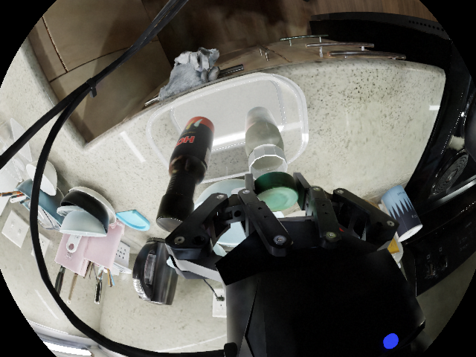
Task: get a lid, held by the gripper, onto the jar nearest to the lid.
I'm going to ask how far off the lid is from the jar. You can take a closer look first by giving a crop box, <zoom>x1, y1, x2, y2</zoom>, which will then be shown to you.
<zoom>230, 130, 330, 230</zoom>
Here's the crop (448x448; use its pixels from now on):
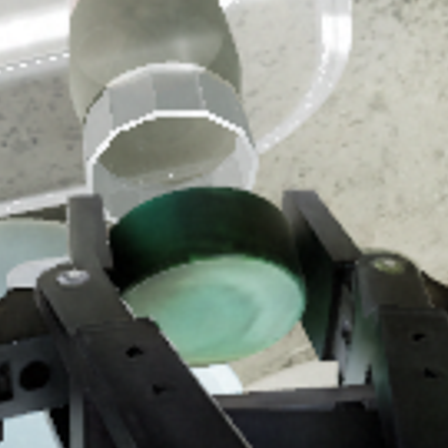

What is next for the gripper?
Shift the lid 2 mm left and 14 mm to the near side. Then guide it straight on.

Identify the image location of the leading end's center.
(195, 251)

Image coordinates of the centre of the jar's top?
(172, 177)

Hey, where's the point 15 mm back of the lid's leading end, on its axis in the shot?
(204, 309)

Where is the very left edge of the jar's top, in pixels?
(86, 192)

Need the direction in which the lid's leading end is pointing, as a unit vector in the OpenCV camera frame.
[0.00, -0.75, 0.66]

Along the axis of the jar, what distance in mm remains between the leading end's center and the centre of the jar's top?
9 mm

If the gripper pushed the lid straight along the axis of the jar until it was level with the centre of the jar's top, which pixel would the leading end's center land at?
(189, 218)

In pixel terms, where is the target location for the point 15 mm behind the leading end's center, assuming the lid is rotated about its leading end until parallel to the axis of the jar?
(204, 308)
